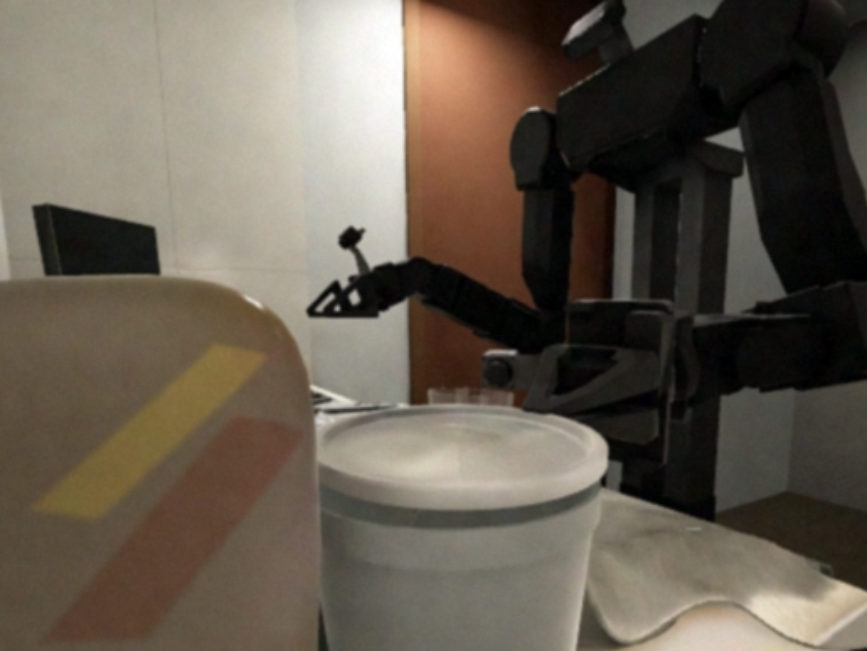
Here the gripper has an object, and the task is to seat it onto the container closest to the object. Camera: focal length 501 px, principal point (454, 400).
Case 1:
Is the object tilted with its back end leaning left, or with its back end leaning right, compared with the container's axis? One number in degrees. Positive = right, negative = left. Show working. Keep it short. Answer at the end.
Leading end at (456, 450)
10 mm back along its center line: (456, 426)
If it were straight, that would be at (456, 426)
The difference has a component of 0.3 px right
At about 2.46 px/mm, that's 0.3 / 2.46 = 0.1 mm
Its back end leans asin(0.1 / 10) = 1° that way, so its leading end points left
=> 1

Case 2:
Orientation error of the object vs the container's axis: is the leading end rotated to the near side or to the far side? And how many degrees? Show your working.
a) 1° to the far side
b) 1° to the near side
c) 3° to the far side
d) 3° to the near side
If it were straight, the object would be seen about 76° from end-on
It's seen about 73° from end-on
Its back end leans 76 - 73 = 3° to the near side, so its leading end points to the far side
=> c
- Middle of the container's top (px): (450, 473)
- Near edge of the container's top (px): (450, 531)
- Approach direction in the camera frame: [0.01, 0.99, 0.14]
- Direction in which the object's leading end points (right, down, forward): [0.00, 0.98, 0.20]
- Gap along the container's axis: 6.9 mm
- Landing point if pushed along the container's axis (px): (456, 466)
